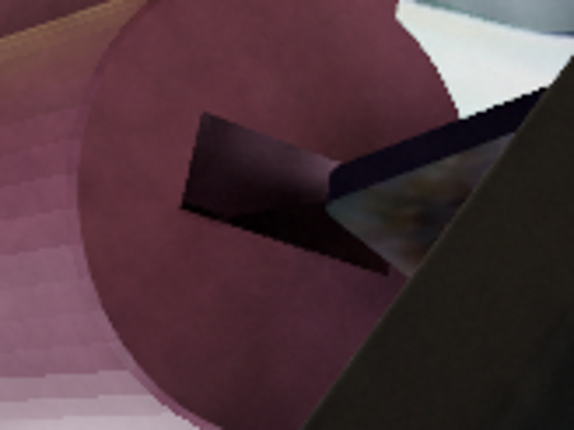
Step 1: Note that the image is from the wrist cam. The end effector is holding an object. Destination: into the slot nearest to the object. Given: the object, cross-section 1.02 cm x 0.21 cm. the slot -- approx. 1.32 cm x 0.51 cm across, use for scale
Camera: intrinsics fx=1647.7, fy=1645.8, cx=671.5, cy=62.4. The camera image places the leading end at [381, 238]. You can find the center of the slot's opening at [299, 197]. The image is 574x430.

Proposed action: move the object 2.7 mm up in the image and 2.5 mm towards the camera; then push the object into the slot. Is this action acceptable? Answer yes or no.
No. Swing the object's tail end 9.9 degrees down in the image and 18.8 degrees towards the camera, pivoting on its leading end. Turn it 11.0 degrees counterclockwise, as seen from its tail end. Then make that move, and guide it straight in.
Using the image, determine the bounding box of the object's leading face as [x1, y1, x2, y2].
[317, 171, 439, 300]
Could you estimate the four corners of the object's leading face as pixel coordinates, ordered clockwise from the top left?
[322, 171], [439, 267], [437, 300], [317, 206]
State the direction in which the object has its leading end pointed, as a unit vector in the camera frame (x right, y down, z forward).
[-0.88, 0.33, 0.34]
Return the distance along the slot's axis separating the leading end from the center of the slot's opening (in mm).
3.1
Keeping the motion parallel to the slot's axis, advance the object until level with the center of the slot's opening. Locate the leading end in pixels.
[344, 243]
